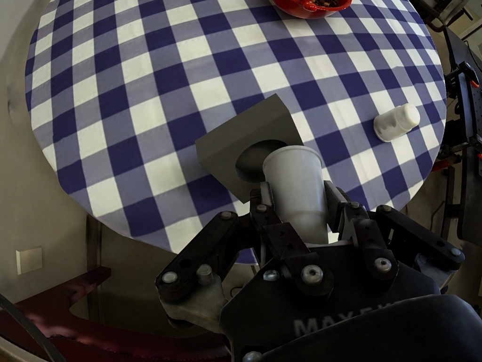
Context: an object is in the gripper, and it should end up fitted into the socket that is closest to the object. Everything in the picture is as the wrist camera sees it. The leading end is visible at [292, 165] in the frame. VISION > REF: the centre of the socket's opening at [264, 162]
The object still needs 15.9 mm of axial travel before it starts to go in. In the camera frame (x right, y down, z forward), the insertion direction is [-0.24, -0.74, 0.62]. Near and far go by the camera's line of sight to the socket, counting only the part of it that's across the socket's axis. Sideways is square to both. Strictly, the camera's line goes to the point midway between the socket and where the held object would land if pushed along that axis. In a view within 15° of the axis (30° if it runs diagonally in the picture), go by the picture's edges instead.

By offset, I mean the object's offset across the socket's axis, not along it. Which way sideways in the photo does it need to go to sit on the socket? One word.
left

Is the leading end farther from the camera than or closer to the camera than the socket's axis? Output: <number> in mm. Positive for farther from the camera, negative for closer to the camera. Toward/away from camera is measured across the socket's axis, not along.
-1.3

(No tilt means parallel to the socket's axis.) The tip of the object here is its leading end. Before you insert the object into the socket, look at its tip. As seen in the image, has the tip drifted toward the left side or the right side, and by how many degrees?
The right side, 15.8 degrees

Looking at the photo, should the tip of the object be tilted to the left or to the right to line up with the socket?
To the left.

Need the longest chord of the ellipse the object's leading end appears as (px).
59 px

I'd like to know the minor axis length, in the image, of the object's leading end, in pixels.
37 px

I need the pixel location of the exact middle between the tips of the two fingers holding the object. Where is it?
[294, 191]

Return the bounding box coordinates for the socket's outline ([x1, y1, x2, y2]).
[235, 139, 291, 182]

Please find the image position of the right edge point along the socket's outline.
[291, 149]

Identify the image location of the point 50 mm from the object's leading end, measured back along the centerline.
[300, 226]

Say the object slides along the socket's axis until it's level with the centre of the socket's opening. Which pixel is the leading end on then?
[284, 151]

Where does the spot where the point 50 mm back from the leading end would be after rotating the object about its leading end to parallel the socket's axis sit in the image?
[320, 220]
